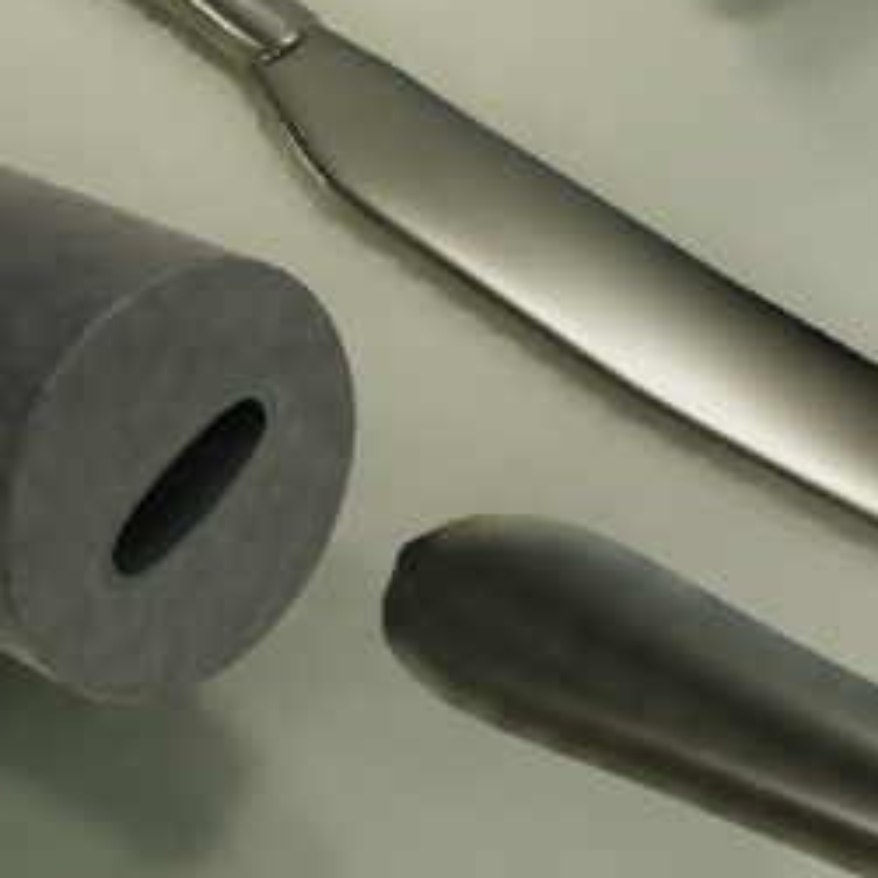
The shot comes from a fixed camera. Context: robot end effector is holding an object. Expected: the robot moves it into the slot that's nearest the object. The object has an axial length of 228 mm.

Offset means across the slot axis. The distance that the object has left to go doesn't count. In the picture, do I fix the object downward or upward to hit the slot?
Fix it downward in the picture.
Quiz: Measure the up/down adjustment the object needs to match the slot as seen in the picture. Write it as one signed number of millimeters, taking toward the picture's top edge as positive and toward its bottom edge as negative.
-1.8 mm
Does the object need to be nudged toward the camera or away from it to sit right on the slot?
Away from it
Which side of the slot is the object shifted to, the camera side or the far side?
The camera side, 4.3 mm.
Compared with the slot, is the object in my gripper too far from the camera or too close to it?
It's too close to the camera.
